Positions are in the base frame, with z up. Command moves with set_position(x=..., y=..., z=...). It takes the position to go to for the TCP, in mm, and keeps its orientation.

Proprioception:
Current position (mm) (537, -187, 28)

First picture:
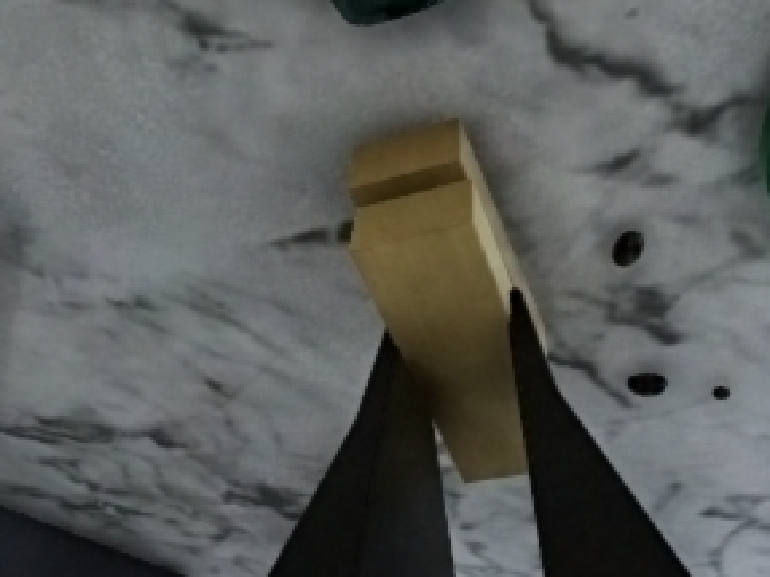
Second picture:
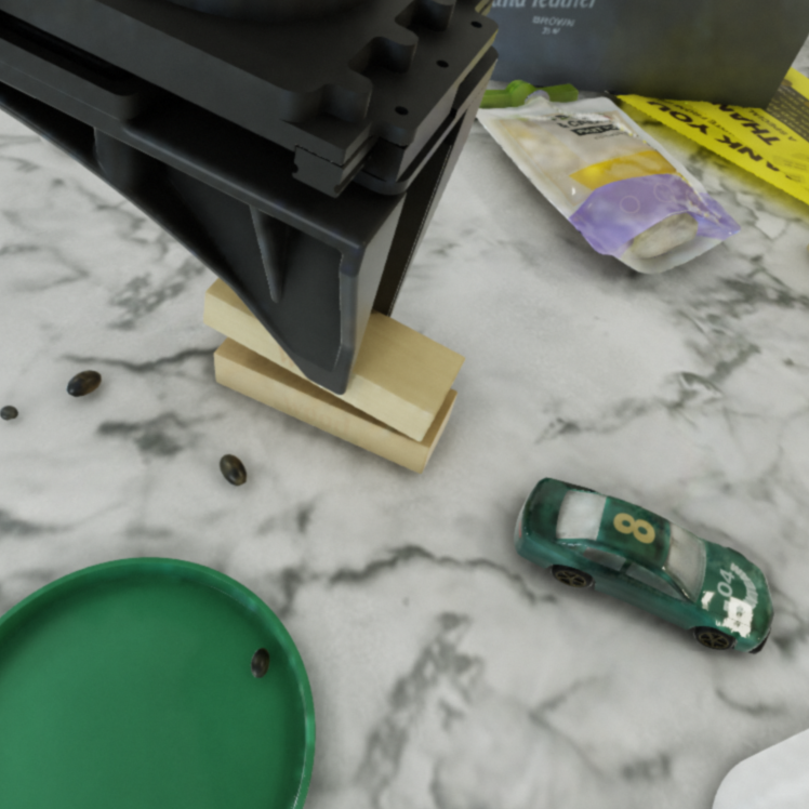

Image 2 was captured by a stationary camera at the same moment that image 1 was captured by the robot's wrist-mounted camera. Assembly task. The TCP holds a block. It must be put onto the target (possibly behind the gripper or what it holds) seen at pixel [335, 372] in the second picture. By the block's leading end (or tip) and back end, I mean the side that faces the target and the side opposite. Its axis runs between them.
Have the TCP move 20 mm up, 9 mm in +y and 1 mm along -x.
set_position(x=536, y=-178, z=48)

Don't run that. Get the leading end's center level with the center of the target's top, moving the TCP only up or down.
set_position(x=537, y=-187, z=20)
